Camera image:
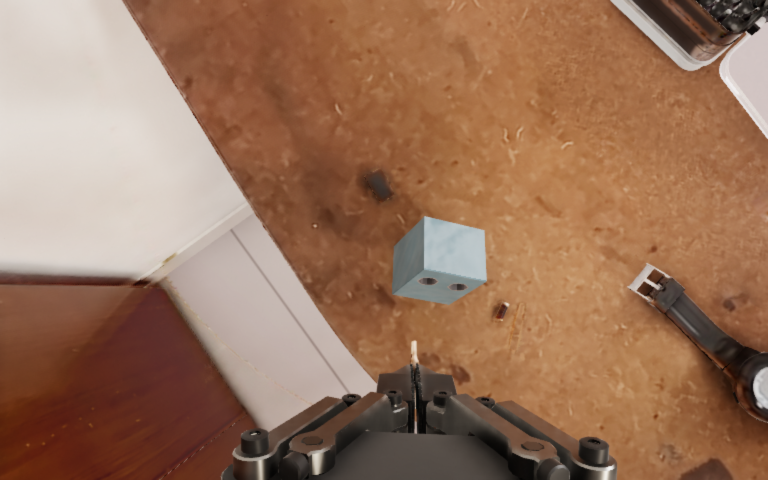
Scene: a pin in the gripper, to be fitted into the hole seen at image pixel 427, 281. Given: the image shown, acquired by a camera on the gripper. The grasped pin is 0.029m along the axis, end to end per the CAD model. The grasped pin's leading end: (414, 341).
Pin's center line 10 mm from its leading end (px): (414, 363)
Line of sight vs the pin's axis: 76°
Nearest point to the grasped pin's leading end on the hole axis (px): (427, 343)

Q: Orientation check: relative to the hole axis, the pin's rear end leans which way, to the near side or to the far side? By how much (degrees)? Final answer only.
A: 2° to the far side
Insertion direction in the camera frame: [0.04, -0.90, 0.44]
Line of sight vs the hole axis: 68°
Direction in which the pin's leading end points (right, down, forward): [0.03, -0.91, 0.42]

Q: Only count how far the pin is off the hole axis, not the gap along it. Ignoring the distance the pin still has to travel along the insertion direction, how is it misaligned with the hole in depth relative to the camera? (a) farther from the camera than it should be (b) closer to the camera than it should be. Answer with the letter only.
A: b

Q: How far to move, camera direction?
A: 2.2 mm away from the camera.

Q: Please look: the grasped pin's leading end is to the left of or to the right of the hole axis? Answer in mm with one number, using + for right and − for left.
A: -6.0
